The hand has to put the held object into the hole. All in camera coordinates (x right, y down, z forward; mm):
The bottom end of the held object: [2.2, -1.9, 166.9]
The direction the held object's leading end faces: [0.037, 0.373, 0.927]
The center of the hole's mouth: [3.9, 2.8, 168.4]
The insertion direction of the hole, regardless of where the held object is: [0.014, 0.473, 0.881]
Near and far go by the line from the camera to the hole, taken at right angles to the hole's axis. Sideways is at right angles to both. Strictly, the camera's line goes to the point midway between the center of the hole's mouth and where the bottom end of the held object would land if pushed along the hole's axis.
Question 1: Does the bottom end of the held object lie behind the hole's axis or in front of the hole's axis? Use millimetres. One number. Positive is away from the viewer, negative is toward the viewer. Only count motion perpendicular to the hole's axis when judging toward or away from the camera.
3.5
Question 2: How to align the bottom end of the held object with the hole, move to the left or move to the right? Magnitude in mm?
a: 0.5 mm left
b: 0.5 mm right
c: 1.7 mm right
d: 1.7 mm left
c
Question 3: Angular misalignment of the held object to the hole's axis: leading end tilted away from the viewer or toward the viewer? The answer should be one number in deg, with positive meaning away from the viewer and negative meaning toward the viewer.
6.3
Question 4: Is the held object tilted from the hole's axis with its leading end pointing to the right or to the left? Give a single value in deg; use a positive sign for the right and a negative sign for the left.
1.3
